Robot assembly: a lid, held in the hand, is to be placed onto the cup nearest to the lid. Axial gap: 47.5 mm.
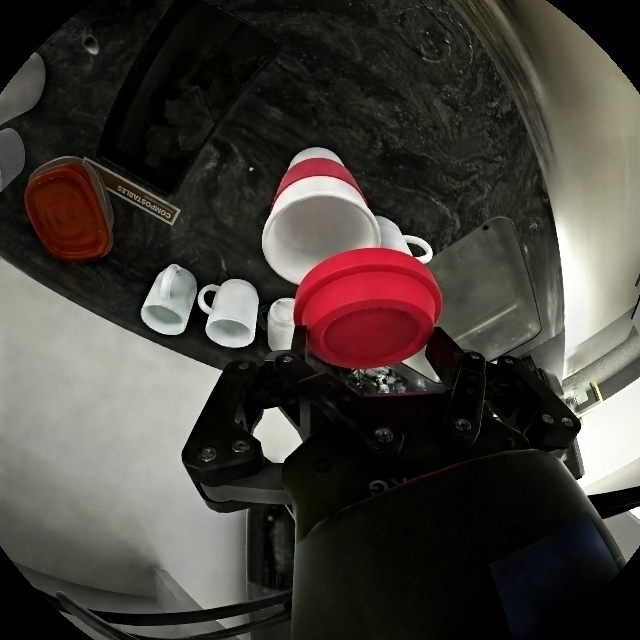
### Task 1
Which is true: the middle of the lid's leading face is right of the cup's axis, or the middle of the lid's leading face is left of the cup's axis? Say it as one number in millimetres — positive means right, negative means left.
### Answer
25.7

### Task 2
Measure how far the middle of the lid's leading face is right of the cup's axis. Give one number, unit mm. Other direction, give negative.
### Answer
25.7
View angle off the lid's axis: 50°
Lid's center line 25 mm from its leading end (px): [371, 334]
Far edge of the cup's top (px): [330, 288]
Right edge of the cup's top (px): [381, 239]
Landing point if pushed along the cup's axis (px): [357, 258]
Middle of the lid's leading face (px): [366, 303]

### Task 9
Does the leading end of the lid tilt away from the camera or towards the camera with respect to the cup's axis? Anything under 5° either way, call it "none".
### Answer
none

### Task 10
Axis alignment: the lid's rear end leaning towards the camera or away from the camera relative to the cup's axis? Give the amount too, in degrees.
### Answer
Away, 1°

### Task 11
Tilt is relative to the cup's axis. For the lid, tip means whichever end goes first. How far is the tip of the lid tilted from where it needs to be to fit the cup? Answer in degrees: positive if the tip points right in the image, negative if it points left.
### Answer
+2°

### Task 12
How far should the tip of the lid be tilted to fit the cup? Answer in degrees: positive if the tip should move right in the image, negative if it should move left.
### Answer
-2°
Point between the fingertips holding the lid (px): [367, 333]

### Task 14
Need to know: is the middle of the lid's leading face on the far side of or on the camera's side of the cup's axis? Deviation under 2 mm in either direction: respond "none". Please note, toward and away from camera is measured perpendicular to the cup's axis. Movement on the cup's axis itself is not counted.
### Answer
Far side
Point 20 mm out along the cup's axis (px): [323, 264]
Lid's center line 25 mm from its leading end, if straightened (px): [372, 334]
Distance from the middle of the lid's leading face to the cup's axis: 30.2 mm
